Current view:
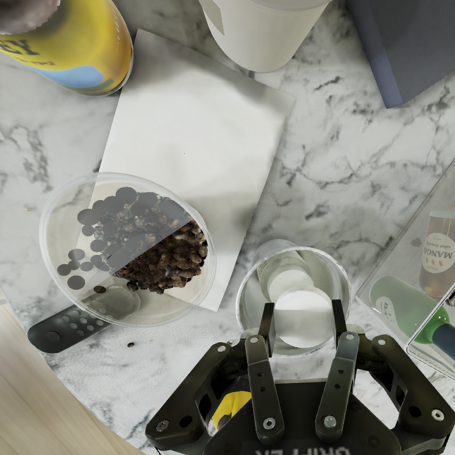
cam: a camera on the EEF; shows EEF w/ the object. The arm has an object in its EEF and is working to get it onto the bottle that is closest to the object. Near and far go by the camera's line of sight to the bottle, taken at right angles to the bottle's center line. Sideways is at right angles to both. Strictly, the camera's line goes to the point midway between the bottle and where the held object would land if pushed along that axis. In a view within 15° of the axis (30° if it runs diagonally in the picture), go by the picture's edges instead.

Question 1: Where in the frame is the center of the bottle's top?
(292, 291)
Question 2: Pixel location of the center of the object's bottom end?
(304, 313)
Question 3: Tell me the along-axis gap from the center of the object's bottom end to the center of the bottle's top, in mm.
34
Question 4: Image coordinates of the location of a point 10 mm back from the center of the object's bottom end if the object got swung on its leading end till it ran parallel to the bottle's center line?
(307, 319)
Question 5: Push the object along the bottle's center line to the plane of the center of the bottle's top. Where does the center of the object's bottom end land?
(295, 297)
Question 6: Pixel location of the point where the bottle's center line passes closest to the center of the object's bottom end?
(300, 307)
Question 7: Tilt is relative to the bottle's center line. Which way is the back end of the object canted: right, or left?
It's canted left.
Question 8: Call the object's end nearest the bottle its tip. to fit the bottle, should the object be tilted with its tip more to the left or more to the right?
left
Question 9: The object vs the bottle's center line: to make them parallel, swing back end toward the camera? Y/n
no
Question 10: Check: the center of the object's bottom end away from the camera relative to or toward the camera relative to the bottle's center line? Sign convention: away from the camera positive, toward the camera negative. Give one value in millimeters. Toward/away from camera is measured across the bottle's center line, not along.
+6
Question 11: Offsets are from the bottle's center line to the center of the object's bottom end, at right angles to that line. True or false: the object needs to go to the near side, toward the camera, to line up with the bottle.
True
